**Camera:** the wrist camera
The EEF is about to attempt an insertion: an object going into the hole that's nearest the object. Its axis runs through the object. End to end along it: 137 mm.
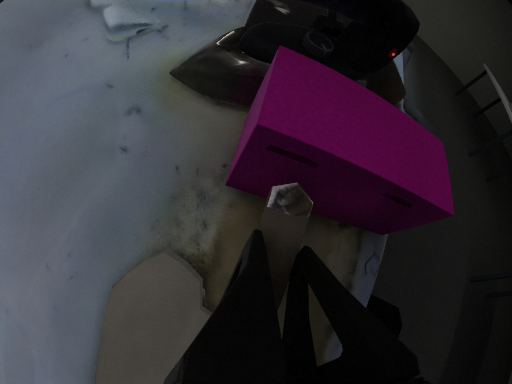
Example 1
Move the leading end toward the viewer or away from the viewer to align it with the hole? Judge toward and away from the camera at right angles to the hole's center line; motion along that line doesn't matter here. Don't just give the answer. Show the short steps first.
Leading end at (296, 182), hole at (294, 156)
Gap along the axis ≈ 5.8 mm
Pushed straight in, it lands at (298, 173)
Its miss has a component of 15.7 px away from the viewer
Scale that way ≈ 0.99 px/mm
Offset = 15.7 / 0.99 = 15.9 mm
Answer: toward
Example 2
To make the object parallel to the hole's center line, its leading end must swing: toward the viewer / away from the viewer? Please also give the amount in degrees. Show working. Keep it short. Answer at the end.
If it were straight, the object would be seen about 64° from end-on
It's seen about 75° from end-on
Its rear end leans 75 - 64 = 11° away from the viewer, so its leading end points toward the viewer
Answer: 11° away
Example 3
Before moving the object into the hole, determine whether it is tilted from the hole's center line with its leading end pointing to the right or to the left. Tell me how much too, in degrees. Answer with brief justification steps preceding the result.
Leading end at (296, 182)
30 mm back along its center line: (279, 237)
If it were straight, that would be at (287, 238)
The difference has a component of 7.4 px to the left
At about 2.02 px/mm, that's 7.4 / 2.02 = 3.7 mm
Its rear end leans asin(3.7 / 30) = 7° that way, so its leading end points to the right
Answer: 7° right
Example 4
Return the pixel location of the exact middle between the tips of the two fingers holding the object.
(277, 246)
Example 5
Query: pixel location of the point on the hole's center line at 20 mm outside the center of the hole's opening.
(287, 194)
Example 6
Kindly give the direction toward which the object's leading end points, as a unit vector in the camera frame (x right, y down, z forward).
[0.31, -0.93, 0.17]
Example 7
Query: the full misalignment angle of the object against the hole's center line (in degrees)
13
